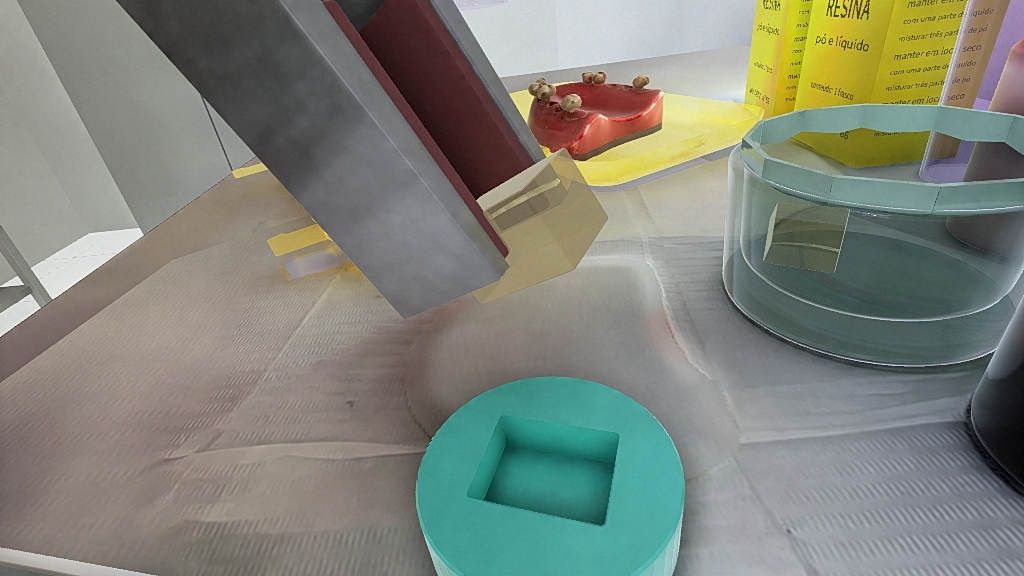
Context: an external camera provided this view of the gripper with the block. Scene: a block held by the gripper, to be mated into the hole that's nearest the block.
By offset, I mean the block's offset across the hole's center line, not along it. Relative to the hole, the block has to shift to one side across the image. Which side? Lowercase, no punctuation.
left
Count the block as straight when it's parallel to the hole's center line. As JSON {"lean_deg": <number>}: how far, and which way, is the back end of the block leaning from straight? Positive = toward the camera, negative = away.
{"lean_deg": -11}
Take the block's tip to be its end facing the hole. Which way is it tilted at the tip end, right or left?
right
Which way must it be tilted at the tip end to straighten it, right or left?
left
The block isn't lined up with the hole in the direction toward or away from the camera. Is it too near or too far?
Too far
